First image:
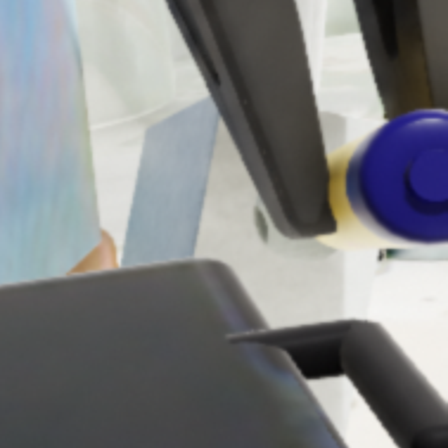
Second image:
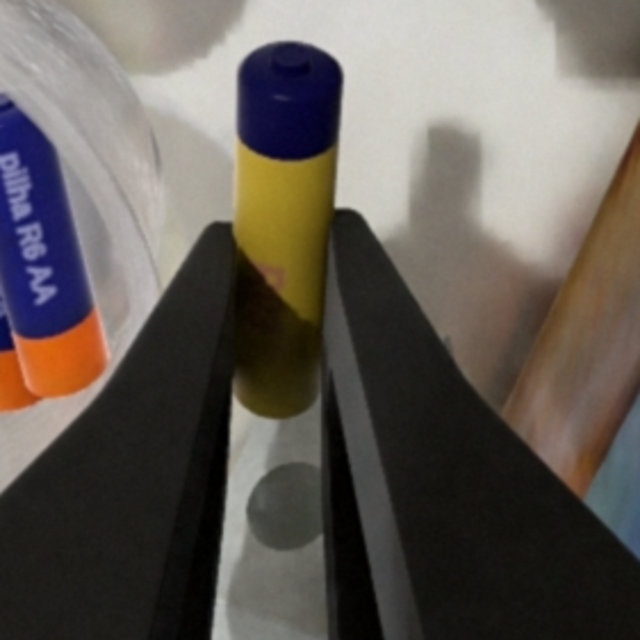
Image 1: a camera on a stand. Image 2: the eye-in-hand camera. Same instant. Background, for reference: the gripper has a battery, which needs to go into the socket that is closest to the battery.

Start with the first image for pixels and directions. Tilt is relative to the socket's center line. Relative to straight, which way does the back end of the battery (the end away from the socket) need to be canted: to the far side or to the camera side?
Far side

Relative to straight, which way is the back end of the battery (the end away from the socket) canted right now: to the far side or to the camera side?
Camera side

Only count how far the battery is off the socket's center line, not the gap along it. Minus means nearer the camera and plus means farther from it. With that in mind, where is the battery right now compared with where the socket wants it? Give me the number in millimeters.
-3.1 mm

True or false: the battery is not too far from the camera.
True

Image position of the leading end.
(350, 200)

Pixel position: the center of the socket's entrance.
(302, 214)

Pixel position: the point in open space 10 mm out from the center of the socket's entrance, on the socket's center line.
(340, 205)

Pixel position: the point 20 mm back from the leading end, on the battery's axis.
(384, 190)

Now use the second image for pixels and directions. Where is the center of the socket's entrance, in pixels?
(290, 504)

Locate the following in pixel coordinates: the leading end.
(276, 383)

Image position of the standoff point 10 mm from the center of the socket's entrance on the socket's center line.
(270, 447)

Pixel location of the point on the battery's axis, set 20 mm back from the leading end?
(282, 241)

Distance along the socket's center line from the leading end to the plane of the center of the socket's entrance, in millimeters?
19.9 mm

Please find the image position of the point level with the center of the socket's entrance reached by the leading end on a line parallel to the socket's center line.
(316, 502)

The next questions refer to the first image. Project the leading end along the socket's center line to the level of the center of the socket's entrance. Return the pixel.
(274, 218)

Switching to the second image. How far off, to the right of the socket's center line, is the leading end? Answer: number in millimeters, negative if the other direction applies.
2.9

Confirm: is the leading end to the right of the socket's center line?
Yes
